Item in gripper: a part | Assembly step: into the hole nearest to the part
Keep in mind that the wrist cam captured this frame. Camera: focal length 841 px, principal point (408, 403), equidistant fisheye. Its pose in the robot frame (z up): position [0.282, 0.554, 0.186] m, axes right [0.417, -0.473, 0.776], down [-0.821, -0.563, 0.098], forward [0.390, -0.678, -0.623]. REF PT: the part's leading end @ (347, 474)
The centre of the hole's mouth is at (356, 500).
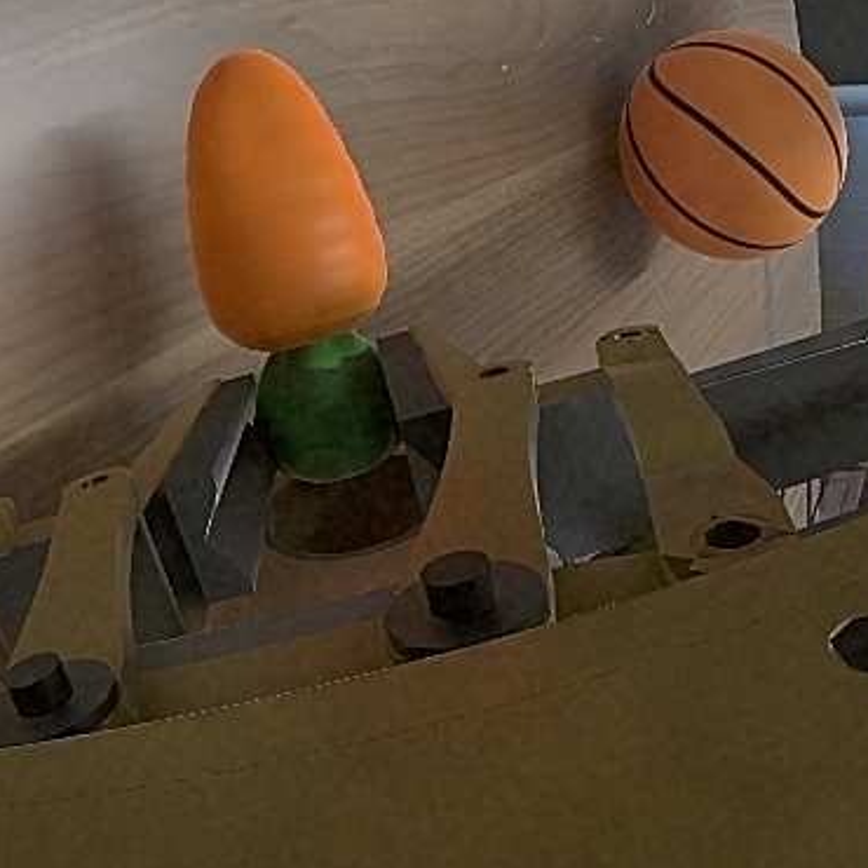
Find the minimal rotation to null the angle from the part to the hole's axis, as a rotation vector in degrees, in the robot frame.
[9, -5, 9]
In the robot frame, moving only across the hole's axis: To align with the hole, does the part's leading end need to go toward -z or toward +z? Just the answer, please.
+z
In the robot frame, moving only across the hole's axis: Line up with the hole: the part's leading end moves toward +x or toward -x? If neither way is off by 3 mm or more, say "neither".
-x
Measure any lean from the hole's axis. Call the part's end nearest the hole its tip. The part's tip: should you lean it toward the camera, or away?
away
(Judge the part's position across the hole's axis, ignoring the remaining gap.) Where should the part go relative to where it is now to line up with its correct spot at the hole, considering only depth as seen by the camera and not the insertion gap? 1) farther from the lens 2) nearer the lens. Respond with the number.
2
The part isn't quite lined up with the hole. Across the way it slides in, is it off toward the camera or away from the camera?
away
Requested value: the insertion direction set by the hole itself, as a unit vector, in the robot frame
[-0.49, -0.87, 0.00]
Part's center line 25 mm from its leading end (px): (317, 364)
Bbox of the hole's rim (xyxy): [268, 454, 446, 553]
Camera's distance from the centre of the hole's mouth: 18.0 cm
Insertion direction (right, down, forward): [0.21, 0.89, 0.40]
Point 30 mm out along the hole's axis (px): (320, 372)
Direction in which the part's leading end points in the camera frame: [0.24, 0.95, 0.18]
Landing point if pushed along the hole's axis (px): (350, 484)
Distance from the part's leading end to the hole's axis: 7.4 mm
